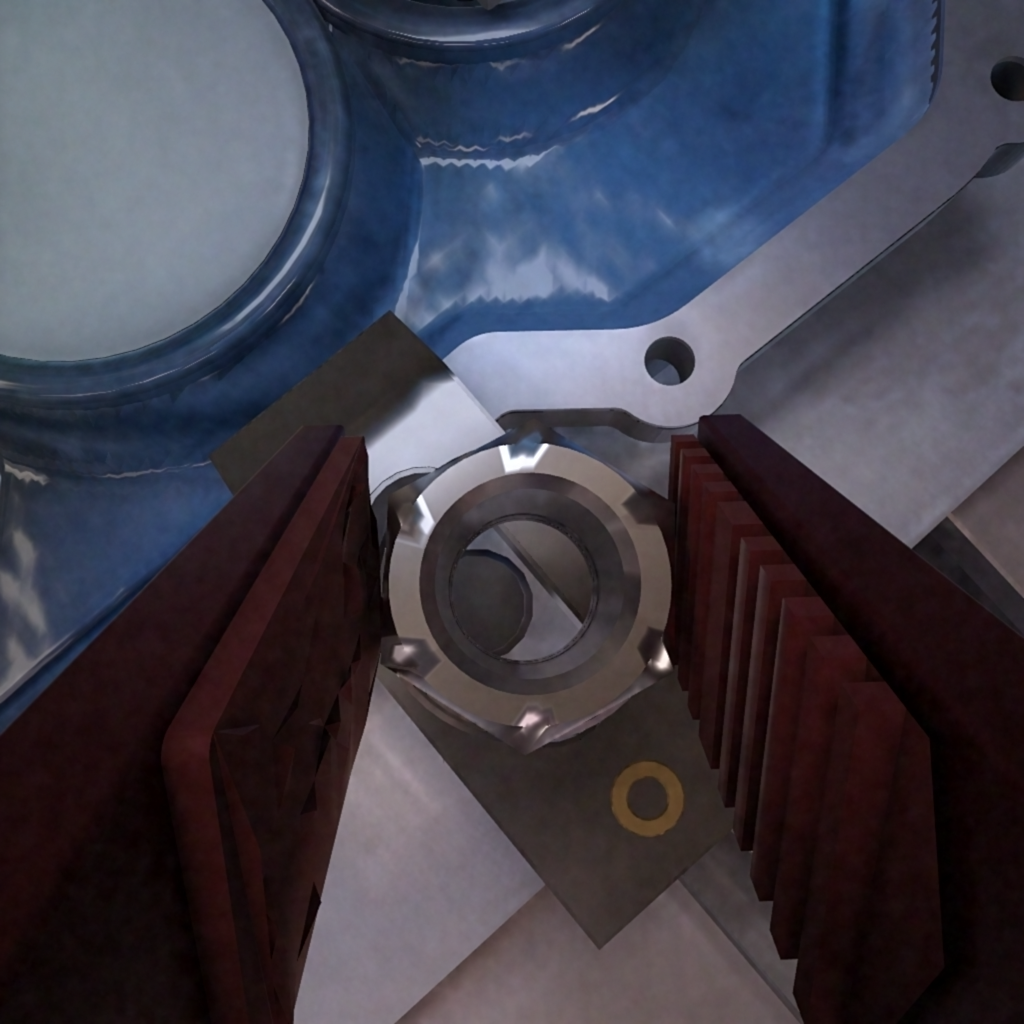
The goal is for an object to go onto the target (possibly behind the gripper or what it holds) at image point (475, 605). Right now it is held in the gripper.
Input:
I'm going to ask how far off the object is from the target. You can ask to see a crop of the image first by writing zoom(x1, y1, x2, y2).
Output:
zoom(280, 350, 740, 810)
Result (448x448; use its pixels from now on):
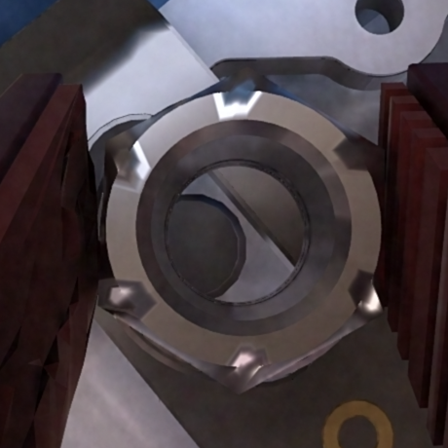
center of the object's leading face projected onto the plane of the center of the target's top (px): [234, 236]
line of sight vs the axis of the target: 2°
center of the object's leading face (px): [235, 233]
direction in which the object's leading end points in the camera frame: [-0.01, 0.12, 0.99]
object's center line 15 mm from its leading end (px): [240, 229]

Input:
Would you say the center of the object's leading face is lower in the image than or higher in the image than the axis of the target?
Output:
higher

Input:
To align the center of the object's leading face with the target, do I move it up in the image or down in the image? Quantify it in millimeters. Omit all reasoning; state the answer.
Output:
2 mm down
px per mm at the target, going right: 7.6
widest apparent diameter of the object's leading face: 287 px
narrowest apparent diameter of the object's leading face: 283 px
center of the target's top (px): [190, 248]
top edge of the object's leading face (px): [235, 93]
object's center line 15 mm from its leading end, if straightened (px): [238, 229]

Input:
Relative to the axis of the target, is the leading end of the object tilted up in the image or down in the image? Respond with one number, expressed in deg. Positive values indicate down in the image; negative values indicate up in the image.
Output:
0
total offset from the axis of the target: 6 mm
